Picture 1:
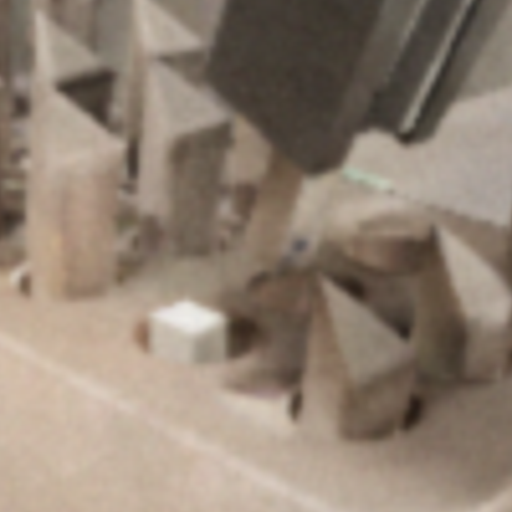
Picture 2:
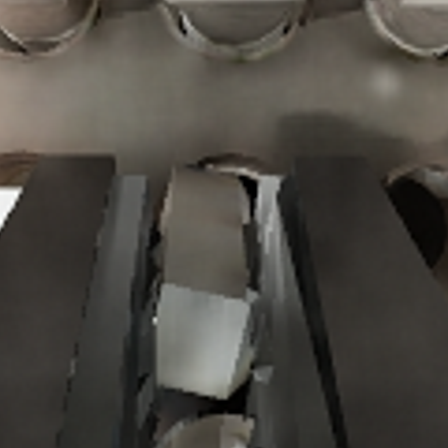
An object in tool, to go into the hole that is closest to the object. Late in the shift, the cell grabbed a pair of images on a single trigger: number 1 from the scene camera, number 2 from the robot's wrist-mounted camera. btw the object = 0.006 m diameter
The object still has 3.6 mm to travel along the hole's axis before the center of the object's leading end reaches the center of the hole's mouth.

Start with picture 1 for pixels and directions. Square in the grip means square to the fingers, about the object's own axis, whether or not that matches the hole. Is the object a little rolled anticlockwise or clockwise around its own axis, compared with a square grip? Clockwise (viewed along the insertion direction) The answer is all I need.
clockwise
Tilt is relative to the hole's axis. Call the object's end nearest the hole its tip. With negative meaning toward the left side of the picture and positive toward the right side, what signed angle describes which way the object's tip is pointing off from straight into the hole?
-14°
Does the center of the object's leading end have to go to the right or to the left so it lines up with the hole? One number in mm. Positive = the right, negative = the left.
3.1
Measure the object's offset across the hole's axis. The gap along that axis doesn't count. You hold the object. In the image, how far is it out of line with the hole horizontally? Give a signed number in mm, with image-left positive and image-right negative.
+3.1 mm
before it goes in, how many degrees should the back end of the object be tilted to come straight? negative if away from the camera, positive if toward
-10°
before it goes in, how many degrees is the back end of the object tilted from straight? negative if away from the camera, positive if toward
+10°
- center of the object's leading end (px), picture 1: [279, 258]
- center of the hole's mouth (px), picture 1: [306, 289]
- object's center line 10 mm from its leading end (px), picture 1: [304, 180]
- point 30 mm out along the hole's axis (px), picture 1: [319, 12]
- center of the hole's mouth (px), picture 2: [230, 235]
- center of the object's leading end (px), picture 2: [203, 206]
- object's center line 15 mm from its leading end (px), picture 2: [203, 272]
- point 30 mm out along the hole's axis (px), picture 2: [231, 244]
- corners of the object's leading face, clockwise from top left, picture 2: [174, 161], [250, 178], [232, 250], [157, 233]
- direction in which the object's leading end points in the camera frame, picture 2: [-0.02, -0.27, 0.96]
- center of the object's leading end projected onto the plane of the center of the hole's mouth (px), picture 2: [204, 206]
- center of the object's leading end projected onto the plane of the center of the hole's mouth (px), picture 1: [277, 288]
